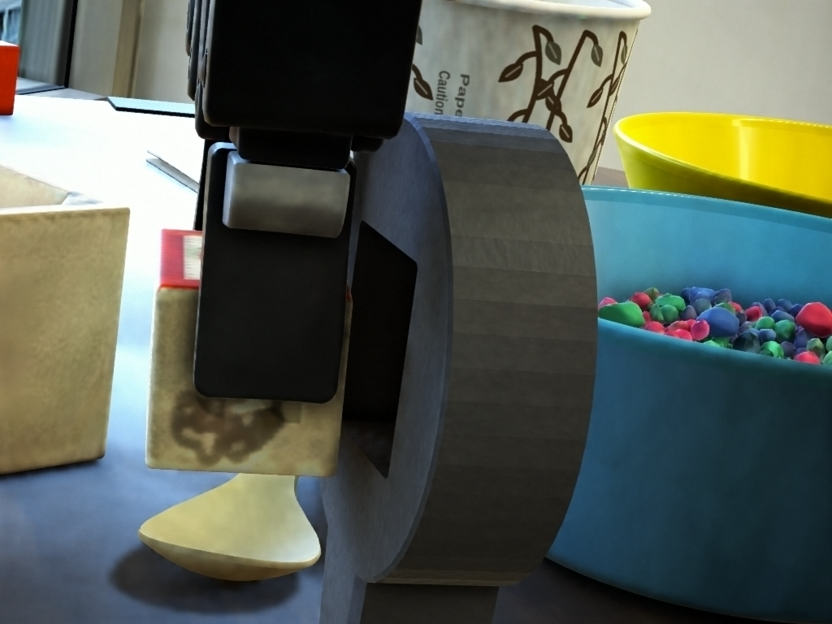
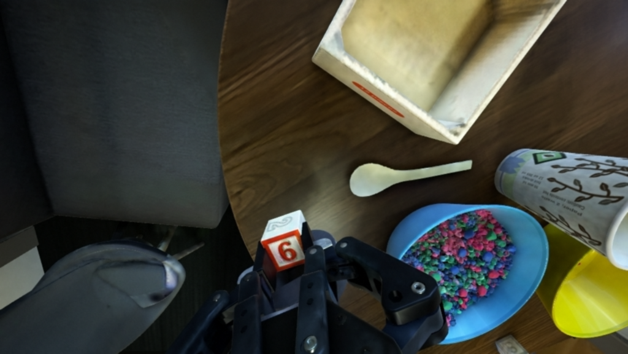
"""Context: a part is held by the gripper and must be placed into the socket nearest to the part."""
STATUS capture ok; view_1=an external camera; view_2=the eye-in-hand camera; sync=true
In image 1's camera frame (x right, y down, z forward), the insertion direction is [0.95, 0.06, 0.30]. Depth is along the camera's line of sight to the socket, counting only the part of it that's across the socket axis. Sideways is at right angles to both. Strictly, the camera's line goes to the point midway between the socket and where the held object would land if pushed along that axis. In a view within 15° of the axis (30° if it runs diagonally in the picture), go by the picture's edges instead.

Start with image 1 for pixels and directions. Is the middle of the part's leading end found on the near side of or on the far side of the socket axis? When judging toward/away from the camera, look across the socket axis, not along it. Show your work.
Image 1: leading end at (338, 355), socket at (373, 345)
Image 2: leading end at (296, 254), socket at (294, 262)
Let g be the gap along the axis, d the offset away from image 1's camera, and s the offset downward in image 1
s ≈ 2.0 mm
In image 1 it looks 5.5 mm out along the axis: 0.96 g + 0.28 d = 5.5
In image 2 it looks 5.0 mm across the axis (right is positive): 0.99 d + 0.11 s = 5.0
Solving: g = 4.3 mm, d = 4.8 mm
Answer: far side
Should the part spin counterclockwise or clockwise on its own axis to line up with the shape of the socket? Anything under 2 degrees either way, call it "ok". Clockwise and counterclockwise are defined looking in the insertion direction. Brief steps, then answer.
Across its leading end, its midline runs from (329, 443) to (346, 265)
Matched to the socket, that would run from (330, 447) to (345, 262)
So it's rolled about 7° clockwise
Answer: counterclockwise
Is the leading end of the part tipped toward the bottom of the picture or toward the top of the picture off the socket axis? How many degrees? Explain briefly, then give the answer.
Leading end at (338, 355)
20 mm back along its center line: (212, 349)
If it were straight, that would be at (215, 348)
The difference has a component of 0.9 px toward the bottom of the picture
At about 6.35 px/mm, that's 0.9 / 6.35 = 0.1 mm
Its back end leans asin(0.1 / 20) = 0° that way
Answer: 0 degrees
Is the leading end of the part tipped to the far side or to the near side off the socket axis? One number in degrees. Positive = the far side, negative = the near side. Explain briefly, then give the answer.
Leading end at (338, 355)
20 mm back along its center line: (212, 349)
If it were straight, that would be at (215, 348)
The difference has a component of 4.6 px to the far side
At about 1.35 px/mm, that's 4.6 / 1.35 = 3.4 mm
Its back end leans asin(3.4 / 20) = 10° that way, so its leading end points to the near side
Answer: -10
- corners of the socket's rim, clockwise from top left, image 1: (361, 215), (418, 264), (387, 484), (333, 417)
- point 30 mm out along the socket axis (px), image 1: (186, 333)
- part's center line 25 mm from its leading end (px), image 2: (284, 228)
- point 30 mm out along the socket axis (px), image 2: (274, 236)
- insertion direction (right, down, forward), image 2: [0.49, 0.80, 0.34]
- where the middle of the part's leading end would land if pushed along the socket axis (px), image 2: (299, 257)
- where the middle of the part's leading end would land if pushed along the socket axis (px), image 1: (364, 357)
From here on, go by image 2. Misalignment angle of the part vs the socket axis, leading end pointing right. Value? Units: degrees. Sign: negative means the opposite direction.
-10
